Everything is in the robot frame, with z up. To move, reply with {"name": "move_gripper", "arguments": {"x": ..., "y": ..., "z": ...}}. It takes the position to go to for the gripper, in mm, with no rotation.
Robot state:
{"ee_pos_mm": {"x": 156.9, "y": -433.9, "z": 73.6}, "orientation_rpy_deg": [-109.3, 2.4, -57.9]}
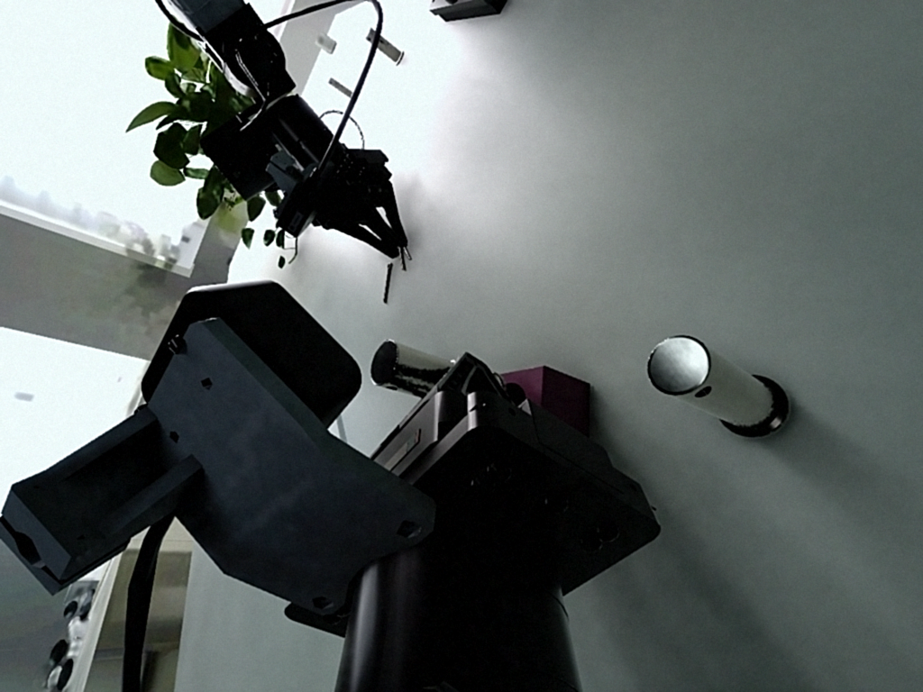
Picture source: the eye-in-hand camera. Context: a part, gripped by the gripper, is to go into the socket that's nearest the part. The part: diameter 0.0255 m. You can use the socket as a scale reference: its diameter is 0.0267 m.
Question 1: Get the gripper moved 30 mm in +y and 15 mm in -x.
{"name": "move_gripper", "arguments": {"x": 141.9, "y": -403.9, "z": 73.6}}
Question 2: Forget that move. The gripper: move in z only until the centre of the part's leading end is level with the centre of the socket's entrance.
{"name": "move_gripper", "arguments": {"x": 156.9, "y": -433.9, "z": 59.4}}
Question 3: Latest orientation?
[-109.3, 2.4, -57.9]
